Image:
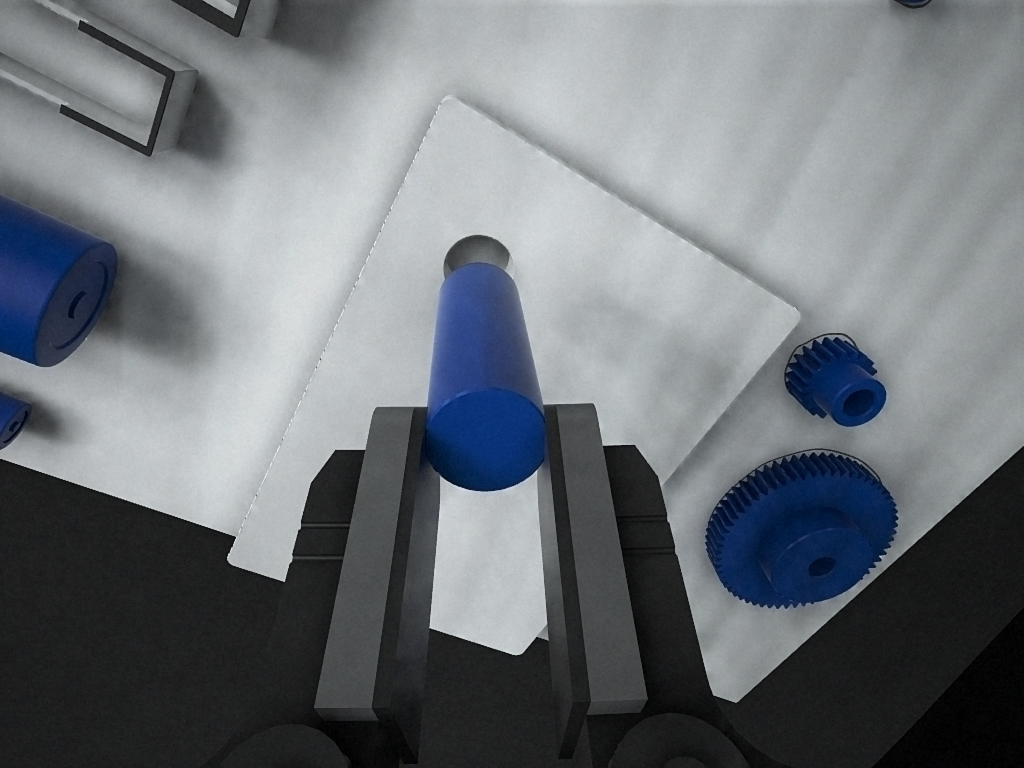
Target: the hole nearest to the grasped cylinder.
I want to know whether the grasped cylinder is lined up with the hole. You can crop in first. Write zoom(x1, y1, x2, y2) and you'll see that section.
zoom(300, 130, 710, 540)
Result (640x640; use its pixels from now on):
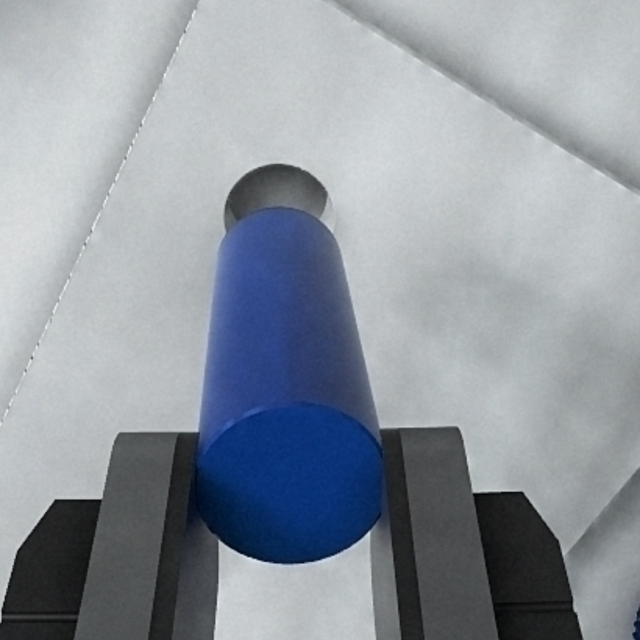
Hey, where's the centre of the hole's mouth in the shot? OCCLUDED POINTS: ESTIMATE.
(279, 218)
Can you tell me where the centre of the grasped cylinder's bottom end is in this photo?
(279, 266)
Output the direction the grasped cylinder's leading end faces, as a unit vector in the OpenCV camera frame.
[-0.07, -0.49, 0.87]
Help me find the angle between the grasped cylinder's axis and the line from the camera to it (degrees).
21
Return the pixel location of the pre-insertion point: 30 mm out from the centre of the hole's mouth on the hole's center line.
(284, 291)
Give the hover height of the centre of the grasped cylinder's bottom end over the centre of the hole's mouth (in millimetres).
29.5
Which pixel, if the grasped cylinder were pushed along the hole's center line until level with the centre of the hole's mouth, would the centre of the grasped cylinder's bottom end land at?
(274, 198)
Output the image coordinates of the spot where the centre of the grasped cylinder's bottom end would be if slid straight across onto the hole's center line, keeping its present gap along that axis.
(284, 290)
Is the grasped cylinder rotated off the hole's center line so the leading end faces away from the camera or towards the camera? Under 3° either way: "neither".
neither
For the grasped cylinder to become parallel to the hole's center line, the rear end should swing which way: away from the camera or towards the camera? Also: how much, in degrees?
1° towards
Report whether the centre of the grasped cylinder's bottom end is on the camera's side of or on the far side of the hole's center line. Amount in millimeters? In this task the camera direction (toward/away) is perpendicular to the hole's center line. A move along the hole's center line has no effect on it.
3.2 mm to the camera's side
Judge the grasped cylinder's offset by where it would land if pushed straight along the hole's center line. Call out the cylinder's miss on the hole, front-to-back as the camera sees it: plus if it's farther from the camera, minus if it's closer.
-3.2 mm
